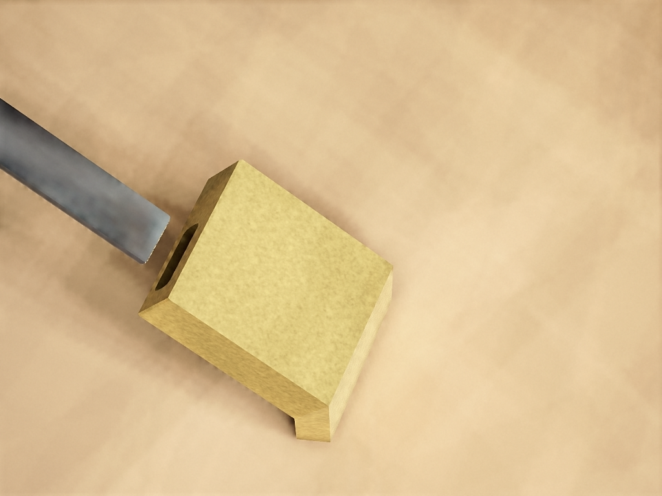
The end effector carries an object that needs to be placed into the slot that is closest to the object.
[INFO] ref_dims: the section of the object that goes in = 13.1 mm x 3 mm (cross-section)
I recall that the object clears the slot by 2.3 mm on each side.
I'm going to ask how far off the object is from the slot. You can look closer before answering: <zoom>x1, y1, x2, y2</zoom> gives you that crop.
<zoom>0, 20, 310, 330</zoom>
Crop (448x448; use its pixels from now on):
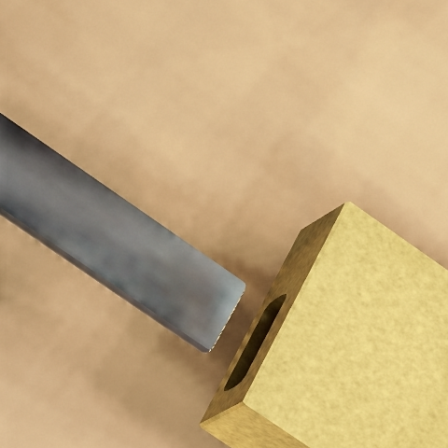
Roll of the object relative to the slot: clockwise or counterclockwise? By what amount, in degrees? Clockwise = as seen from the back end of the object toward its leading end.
Clockwise, 3 degrees
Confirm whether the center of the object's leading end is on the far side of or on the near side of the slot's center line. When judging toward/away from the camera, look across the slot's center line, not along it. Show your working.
Leading end at (227, 320), slot at (255, 342)
Gap along the axis ≈ 8.0 mm
Pushed straight in, it lands at (270, 349)
Its miss has a component of 16.1 px to the near side
Scale that way ≈ 1.62 px/mm
Offset = 16.1 / 1.62 = 9.9 mm
So: Near side
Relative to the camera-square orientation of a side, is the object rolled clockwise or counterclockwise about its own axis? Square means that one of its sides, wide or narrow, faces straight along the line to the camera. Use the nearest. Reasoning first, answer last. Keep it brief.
Across its leading end, its midline runs from (208, 355) to (246, 285)
Square to the camera, that would run from (202, 355) to (252, 284)
So it's rolled about 24° counterclockwise
So: Counterclockwise
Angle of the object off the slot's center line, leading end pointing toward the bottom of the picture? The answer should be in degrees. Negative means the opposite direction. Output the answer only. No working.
0
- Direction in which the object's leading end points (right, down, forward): [0.78, 0.55, 0.31]
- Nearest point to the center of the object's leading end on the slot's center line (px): (213, 314)
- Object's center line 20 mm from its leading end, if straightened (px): (118, 246)
